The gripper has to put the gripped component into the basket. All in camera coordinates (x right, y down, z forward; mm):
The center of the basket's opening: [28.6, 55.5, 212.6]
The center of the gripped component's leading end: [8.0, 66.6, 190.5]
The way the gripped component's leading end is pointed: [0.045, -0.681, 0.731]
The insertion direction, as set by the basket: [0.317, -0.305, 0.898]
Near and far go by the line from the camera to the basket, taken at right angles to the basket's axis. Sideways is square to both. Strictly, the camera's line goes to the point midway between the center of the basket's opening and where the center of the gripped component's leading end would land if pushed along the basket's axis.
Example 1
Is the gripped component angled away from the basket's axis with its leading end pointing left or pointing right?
Left
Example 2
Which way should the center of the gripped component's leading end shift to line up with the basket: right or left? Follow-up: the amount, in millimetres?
Right, 10 mm
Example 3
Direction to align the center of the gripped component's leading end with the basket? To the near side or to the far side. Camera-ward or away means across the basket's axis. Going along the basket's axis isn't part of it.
Near side
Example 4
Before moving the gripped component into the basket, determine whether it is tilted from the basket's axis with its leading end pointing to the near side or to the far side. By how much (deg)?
Near side, 20°
